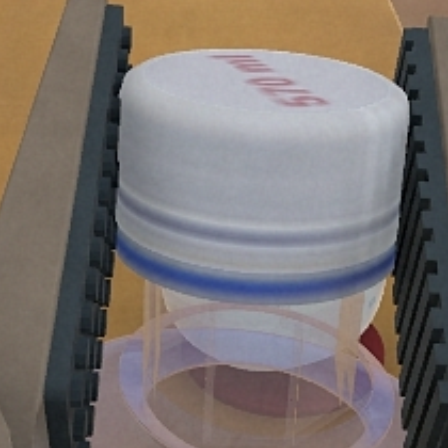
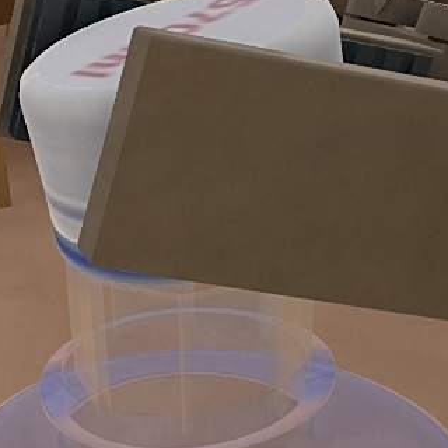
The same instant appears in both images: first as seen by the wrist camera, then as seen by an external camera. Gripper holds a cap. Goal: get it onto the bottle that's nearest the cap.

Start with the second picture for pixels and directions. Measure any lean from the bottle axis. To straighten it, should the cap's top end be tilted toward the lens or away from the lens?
Away from the lens, 3.0 degrees.
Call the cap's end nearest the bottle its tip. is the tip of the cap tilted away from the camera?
yes
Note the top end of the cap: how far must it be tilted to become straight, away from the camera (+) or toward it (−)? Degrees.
3.0°
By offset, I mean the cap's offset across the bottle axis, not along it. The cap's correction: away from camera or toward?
Toward the camera.
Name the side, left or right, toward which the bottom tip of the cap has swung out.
right
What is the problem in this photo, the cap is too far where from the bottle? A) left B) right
B
